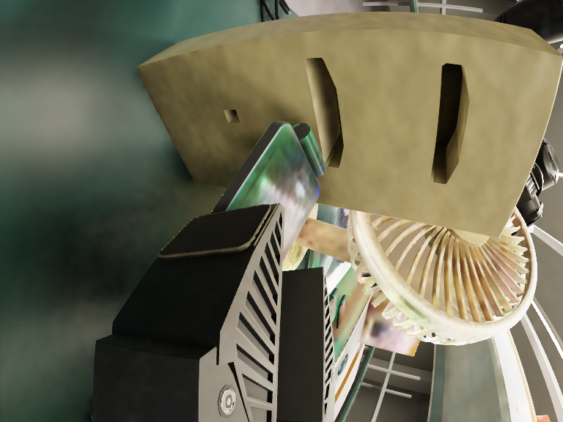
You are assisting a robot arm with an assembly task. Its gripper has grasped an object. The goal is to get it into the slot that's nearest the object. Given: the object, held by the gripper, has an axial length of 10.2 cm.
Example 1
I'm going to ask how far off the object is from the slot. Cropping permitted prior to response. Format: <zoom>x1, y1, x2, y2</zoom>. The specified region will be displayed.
<zoom>200, 10, 480, 290</zoom>
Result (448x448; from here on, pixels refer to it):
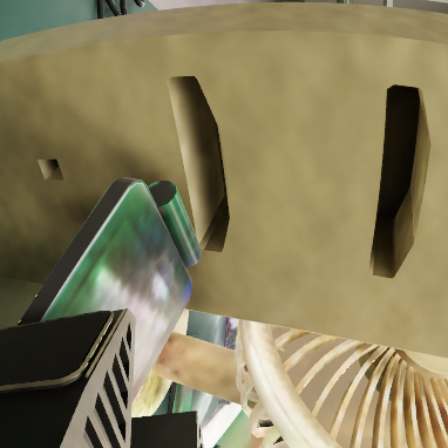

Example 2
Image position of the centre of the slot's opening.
(204, 173)

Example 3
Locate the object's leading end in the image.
(181, 214)

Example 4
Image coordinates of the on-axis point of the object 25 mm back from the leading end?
(136, 291)

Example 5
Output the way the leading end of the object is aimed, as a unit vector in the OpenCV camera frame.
[0.49, -0.84, 0.25]

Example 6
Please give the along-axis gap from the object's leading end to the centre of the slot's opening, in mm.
3.8 mm

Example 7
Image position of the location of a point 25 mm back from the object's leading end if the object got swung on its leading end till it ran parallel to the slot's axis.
(143, 277)

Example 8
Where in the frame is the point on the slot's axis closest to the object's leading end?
(199, 180)

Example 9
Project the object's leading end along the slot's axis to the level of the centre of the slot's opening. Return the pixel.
(186, 206)

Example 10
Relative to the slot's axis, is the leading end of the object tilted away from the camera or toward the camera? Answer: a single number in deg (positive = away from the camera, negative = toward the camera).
-18

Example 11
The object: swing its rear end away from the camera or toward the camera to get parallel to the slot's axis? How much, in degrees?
Toward, 18 degrees

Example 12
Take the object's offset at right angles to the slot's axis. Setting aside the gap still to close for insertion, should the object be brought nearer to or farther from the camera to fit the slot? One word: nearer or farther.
nearer

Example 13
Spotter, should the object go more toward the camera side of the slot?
Yes
